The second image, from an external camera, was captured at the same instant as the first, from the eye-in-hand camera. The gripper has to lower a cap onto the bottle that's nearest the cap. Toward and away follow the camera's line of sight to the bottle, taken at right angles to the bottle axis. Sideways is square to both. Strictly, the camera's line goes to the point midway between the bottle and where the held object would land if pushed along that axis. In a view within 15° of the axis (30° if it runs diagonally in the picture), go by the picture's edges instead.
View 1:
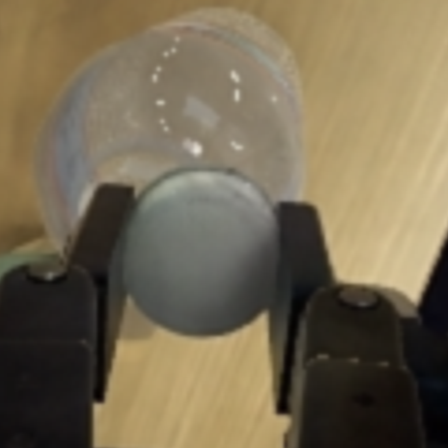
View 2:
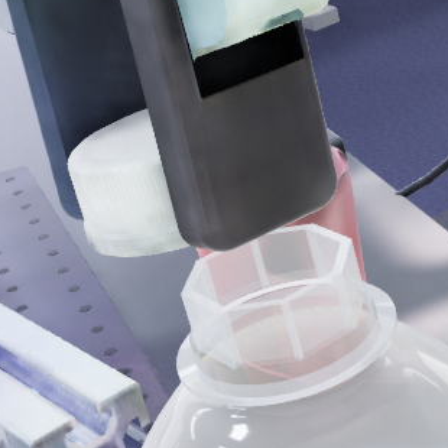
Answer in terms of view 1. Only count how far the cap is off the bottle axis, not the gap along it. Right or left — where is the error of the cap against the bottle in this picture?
Right

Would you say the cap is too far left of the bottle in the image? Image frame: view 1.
No

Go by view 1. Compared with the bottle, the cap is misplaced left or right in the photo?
Right

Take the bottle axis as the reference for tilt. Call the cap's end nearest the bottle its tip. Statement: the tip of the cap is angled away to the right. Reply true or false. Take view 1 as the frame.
false

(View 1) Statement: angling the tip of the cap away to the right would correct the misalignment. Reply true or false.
true
